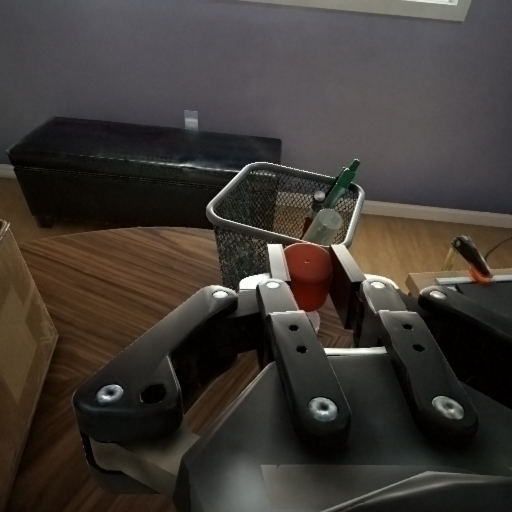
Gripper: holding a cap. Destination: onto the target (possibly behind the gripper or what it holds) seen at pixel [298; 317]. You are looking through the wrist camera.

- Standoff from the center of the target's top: 19.2 mm
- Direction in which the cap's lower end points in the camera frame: [-0.04, 0.70, 0.71]
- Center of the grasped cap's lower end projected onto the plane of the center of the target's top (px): (294, 316)
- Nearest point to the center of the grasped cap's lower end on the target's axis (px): (304, 291)
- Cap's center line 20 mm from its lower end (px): (306, 263)

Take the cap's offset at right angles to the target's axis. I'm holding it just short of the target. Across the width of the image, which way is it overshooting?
To the left.

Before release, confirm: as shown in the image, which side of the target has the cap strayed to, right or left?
Left
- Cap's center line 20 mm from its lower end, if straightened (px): (307, 260)

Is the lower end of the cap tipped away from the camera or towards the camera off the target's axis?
Away
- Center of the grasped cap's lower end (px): (300, 291)
